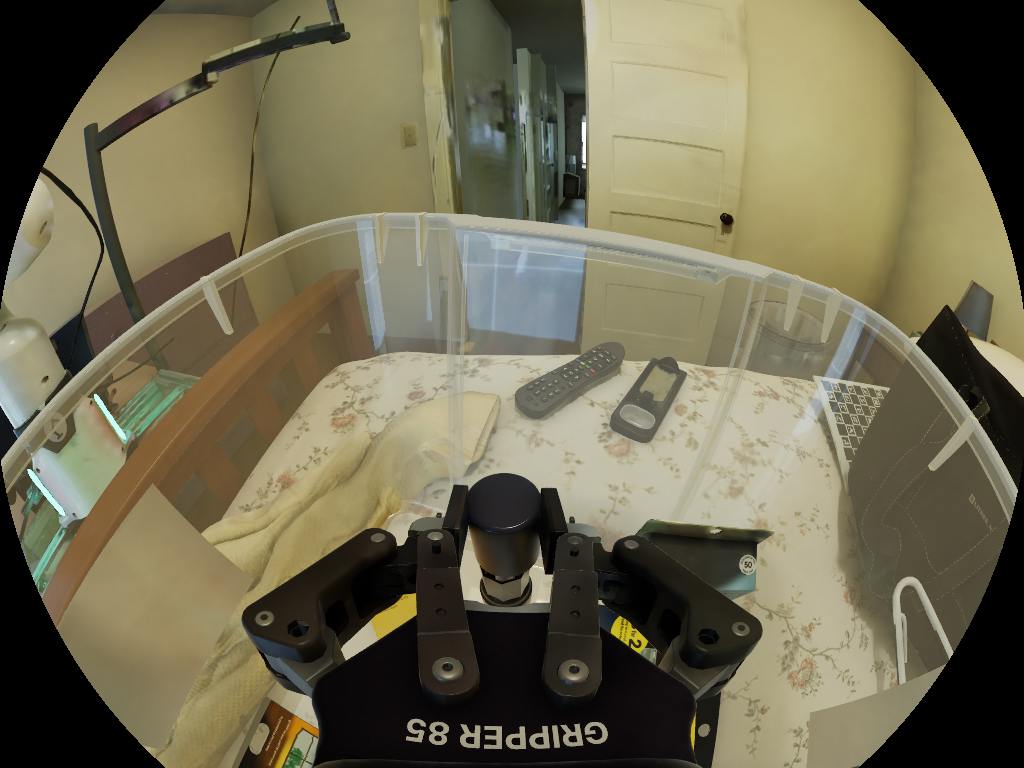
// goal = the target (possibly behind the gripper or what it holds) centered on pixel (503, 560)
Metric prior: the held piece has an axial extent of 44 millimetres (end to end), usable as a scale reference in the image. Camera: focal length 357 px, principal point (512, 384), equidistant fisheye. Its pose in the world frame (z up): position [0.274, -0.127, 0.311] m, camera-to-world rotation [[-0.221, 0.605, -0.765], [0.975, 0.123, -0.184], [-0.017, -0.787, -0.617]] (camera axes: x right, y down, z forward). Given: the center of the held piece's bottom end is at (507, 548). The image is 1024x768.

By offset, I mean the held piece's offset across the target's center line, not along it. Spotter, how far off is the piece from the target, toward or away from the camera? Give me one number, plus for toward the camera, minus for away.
-2 mm
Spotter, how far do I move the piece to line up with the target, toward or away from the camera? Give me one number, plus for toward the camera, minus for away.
+2 mm
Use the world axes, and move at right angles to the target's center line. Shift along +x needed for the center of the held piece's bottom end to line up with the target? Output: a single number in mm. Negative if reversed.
2
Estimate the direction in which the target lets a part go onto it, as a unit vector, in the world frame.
[0.00, 0.00, -1.00]
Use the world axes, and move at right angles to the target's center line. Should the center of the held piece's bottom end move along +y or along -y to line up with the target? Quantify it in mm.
2 mm -y
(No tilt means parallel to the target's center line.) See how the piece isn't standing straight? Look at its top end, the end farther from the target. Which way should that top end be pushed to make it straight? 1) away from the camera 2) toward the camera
2
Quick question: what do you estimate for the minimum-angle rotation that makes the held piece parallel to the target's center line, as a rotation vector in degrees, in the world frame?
[-1, 3, 0]
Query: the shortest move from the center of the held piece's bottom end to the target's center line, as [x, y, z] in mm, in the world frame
[2.3, -1.7, 0.0]
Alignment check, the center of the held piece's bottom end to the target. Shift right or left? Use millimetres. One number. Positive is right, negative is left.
-2
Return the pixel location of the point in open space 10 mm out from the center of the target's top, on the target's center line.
(503, 553)
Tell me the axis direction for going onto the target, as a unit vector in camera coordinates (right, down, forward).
[0.02, 0.79, 0.62]
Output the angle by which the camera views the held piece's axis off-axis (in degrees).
29.3
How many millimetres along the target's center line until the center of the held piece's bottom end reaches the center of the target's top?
13 mm
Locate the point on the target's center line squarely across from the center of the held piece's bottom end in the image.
(502, 551)
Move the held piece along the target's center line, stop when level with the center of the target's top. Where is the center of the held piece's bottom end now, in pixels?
(507, 557)
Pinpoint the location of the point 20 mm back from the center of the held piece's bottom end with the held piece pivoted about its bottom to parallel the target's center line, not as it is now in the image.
(505, 530)
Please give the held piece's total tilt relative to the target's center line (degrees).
3.8
